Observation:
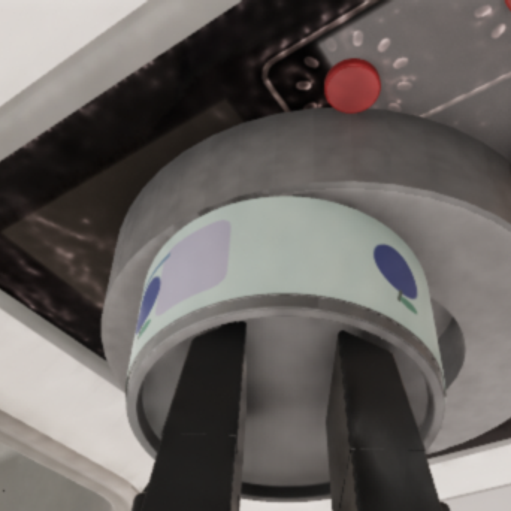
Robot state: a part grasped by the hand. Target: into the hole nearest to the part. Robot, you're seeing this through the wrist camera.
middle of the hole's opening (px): (332, 362)
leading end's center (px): (285, 315)
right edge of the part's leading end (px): (428, 312)
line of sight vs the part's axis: 44.6°
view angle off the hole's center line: 54.4°
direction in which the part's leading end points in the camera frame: [0.01, -0.76, 0.64]
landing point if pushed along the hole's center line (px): (286, 297)
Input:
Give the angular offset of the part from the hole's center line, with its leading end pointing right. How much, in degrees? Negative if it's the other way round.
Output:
-0.9
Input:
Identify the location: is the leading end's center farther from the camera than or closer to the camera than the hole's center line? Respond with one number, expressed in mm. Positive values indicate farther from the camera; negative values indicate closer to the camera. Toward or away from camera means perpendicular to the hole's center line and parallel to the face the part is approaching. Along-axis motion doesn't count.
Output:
-25.8
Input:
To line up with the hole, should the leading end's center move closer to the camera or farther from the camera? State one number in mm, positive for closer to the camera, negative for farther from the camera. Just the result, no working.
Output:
-25.8
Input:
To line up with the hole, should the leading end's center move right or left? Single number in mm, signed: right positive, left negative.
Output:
11.3
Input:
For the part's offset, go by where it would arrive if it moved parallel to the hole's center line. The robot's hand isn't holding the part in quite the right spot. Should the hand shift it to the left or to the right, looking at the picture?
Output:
It should shift it to the right.
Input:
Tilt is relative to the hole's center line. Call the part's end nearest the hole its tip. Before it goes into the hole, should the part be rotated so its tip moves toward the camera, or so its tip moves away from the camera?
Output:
It should be rotated so its tip moves toward the camera.
